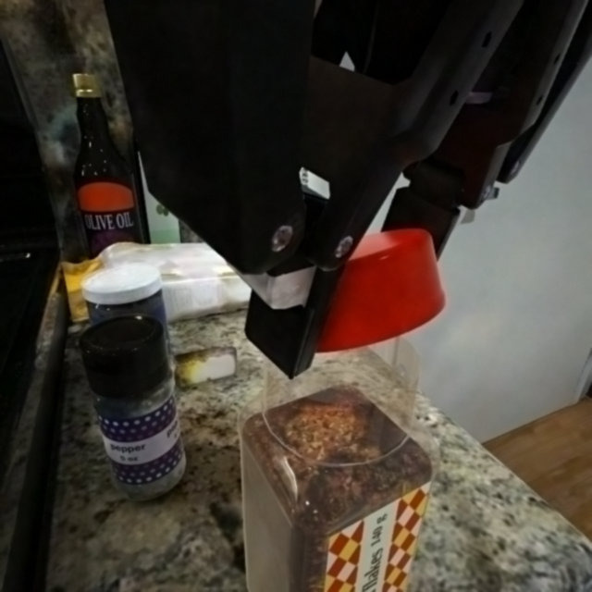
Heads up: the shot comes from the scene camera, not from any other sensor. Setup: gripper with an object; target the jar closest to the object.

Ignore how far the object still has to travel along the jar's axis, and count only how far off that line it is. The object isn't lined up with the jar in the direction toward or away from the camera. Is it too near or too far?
Too far
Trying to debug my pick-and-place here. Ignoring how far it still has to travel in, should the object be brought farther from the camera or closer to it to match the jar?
Closer
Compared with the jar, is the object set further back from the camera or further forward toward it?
Further back
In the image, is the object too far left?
No
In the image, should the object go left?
Yes
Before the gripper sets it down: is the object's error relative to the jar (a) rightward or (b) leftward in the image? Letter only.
a
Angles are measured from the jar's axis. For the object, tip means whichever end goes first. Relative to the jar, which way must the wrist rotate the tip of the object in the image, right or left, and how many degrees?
Left, 17.2 degrees
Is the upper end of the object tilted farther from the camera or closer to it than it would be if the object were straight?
farther
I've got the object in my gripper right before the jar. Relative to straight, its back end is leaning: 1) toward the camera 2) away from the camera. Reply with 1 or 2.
2
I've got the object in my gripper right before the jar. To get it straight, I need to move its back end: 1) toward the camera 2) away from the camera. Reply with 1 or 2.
1
